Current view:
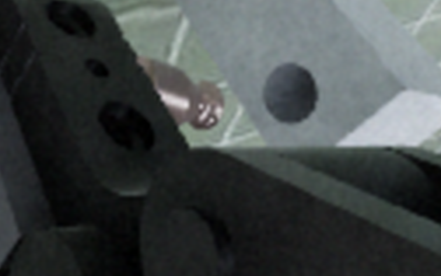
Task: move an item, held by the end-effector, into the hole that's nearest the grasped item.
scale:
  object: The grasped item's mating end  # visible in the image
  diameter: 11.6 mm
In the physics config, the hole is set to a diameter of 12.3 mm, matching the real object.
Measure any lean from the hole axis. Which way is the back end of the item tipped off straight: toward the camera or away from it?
The back end is tipped away from the camera.
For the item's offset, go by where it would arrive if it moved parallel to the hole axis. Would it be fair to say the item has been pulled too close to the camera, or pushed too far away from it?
pulled
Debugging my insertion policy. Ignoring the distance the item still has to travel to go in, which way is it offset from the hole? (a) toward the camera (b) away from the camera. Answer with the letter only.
a
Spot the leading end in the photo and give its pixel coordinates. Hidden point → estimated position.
[209, 106]
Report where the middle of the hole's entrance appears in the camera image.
[289, 93]
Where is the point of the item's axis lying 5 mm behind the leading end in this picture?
[186, 101]
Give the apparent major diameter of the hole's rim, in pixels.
61
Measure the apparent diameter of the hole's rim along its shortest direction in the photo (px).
54
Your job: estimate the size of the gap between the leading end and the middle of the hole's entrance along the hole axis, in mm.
29
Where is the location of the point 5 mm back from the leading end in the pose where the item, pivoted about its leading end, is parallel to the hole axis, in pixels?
[191, 104]
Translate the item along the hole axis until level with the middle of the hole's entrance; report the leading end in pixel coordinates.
[293, 115]
